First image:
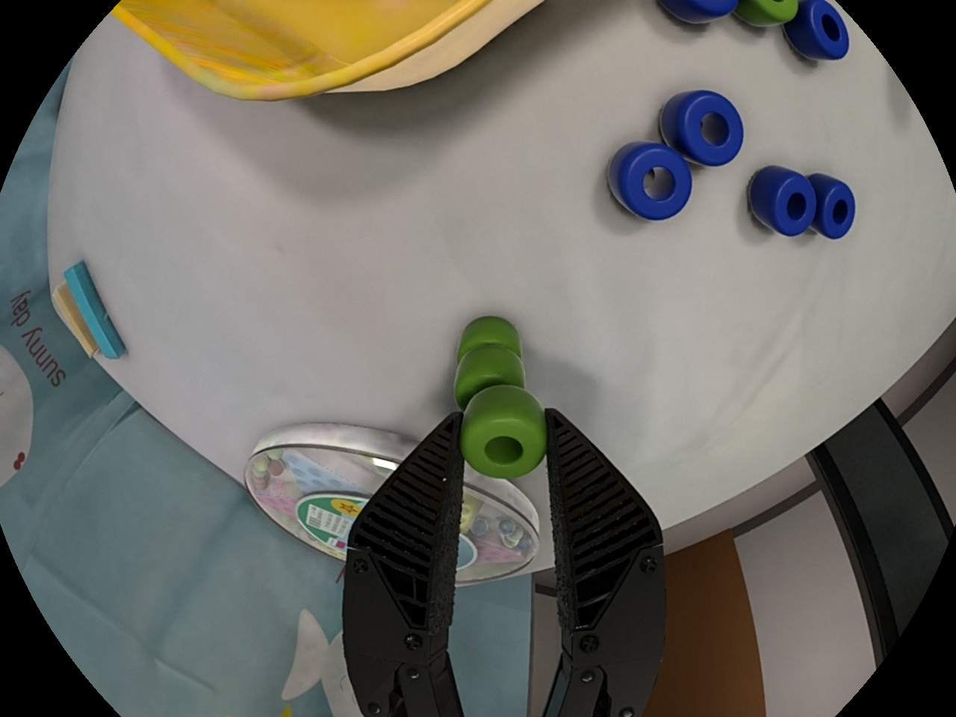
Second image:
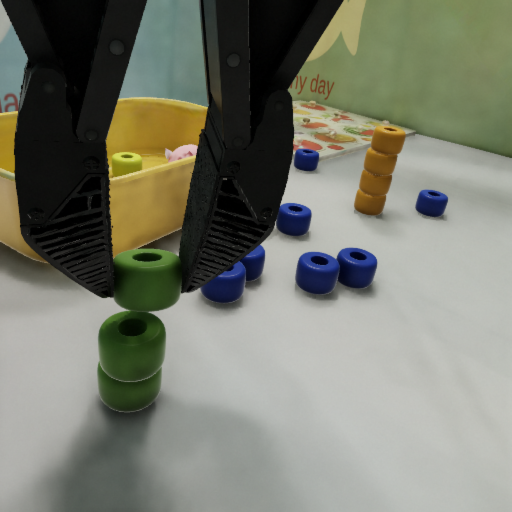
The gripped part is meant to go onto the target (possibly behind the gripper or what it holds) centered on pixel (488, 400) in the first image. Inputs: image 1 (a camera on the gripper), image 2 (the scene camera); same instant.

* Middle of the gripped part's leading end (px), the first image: [504, 415]
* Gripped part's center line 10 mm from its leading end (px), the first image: [504, 433]
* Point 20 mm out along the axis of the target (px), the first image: [485, 442]
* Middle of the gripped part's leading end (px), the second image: [147, 300]
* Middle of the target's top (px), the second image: [132, 326]
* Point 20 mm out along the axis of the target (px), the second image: [132, 286]
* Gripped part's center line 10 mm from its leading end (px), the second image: [147, 277]
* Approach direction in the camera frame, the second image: [-0.12, 0.87, 0.48]
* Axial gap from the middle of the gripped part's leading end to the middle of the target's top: 10.6 mm
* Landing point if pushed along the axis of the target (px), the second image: [147, 320]
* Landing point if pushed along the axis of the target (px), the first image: [505, 394]
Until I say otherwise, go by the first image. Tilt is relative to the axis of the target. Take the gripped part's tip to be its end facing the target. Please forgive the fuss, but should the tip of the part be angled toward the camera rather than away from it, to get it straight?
Yes
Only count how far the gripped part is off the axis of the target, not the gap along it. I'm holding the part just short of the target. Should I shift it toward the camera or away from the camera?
I should shift it away from the camera.
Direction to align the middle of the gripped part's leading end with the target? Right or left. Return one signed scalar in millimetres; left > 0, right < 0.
6.0
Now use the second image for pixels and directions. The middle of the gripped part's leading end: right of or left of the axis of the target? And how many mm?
Right, 5.9 mm
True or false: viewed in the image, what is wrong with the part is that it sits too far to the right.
True
